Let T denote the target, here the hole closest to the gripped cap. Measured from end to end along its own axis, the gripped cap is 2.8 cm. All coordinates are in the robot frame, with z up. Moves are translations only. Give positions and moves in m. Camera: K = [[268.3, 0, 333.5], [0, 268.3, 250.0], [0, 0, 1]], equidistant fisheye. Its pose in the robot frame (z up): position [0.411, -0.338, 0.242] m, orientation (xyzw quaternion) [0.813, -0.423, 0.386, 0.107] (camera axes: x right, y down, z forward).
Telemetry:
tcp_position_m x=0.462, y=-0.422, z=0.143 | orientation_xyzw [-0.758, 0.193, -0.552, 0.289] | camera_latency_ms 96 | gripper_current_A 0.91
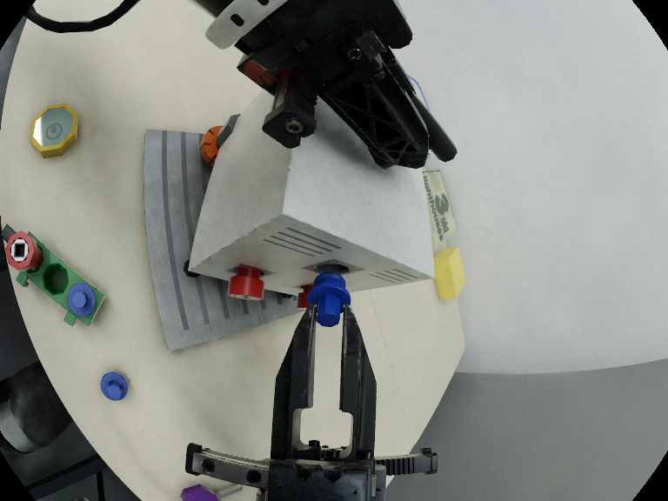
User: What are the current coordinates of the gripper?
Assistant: x=0.462, y=-0.422, z=0.143

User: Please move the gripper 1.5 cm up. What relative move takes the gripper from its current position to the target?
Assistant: x=0.000, y=0.000, z=0.015
